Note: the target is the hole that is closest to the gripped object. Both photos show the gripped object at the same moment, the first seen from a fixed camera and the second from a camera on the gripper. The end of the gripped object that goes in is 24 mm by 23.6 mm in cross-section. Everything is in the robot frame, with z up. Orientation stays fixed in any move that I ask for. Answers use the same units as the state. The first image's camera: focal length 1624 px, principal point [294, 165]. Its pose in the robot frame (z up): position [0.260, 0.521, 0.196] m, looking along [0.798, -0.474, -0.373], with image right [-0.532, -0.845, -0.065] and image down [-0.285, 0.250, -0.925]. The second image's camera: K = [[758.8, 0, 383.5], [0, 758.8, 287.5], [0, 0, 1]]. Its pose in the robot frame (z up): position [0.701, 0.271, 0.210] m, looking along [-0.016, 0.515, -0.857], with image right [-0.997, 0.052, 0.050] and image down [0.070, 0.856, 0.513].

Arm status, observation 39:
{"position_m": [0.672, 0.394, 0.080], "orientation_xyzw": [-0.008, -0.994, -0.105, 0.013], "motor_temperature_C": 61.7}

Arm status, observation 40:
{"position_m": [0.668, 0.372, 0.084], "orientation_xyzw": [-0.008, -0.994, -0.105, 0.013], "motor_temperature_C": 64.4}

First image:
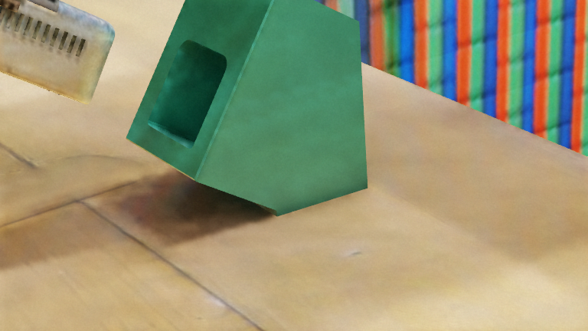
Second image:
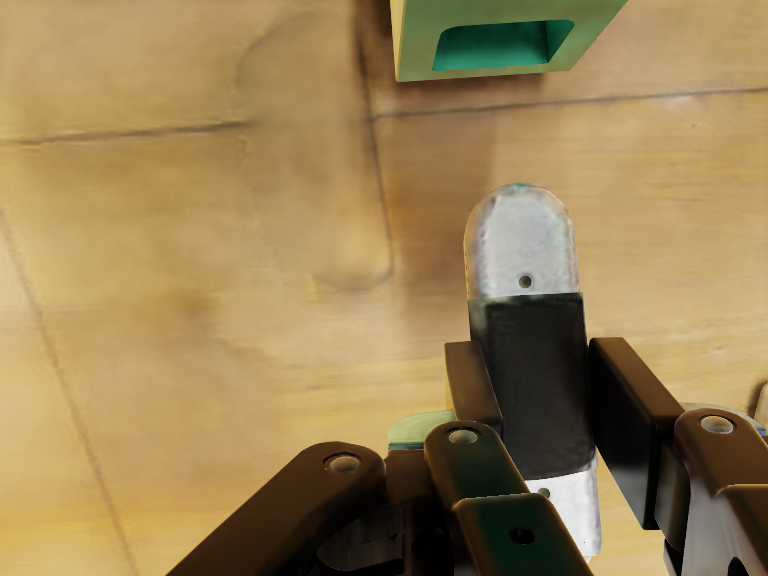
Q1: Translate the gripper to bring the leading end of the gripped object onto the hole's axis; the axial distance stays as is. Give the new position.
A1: [0.669, 0.371, 0.086]
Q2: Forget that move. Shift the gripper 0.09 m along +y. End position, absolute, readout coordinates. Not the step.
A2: [0.668, 0.462, 0.084]
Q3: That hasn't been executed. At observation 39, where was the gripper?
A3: [0.672, 0.394, 0.080]
